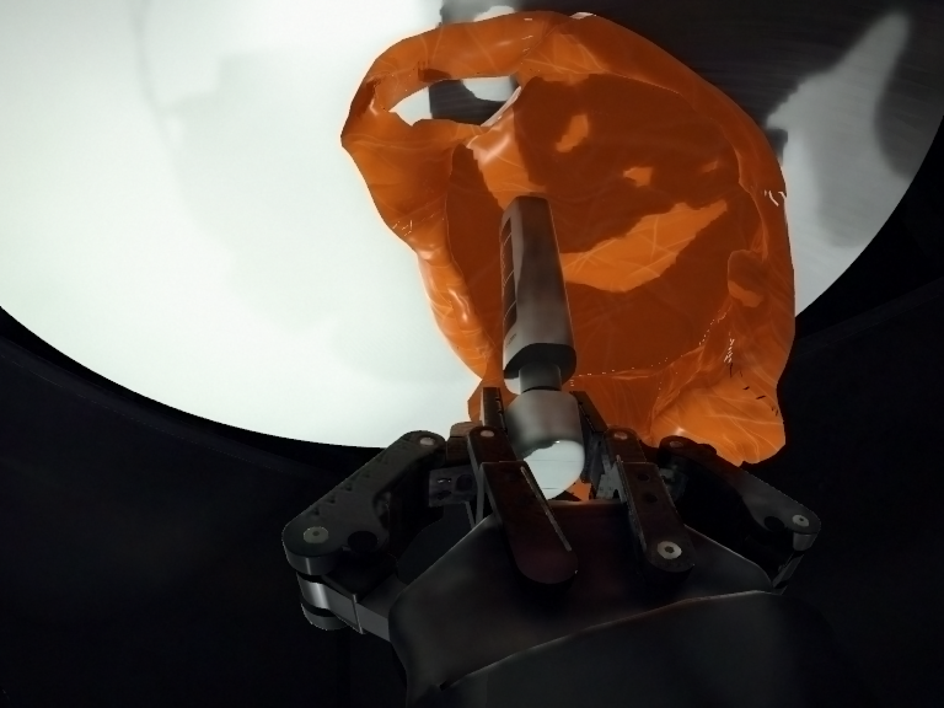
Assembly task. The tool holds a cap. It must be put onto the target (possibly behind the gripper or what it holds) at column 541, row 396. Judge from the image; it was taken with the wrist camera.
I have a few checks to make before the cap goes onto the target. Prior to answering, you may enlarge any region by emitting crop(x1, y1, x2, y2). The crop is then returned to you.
crop(480, 330, 660, 510)
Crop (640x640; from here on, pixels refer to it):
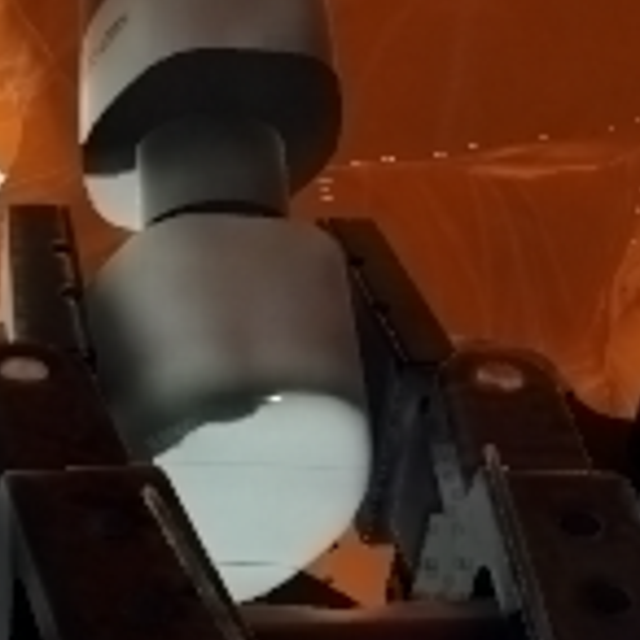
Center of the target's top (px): (216, 236)
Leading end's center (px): (199, 348)
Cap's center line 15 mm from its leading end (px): (210, 466)
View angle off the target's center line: 64°
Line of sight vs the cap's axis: 55°
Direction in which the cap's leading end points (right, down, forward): [0.02, -0.70, 0.71]
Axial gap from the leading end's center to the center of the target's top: 17.4 mm
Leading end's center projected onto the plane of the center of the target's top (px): (191, 207)
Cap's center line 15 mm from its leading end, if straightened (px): (206, 479)
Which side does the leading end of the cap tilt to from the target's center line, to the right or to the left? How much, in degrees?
2° left
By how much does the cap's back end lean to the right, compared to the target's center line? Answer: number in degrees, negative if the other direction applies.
2
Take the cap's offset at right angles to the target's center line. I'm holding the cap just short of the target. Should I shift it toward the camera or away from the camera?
I should shift it away from the camera.
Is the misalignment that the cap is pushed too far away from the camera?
No
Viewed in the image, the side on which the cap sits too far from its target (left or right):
Left
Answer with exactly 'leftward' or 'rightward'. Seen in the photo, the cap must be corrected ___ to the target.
rightward
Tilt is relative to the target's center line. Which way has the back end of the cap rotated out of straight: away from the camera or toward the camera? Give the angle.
Toward the camera, 13°
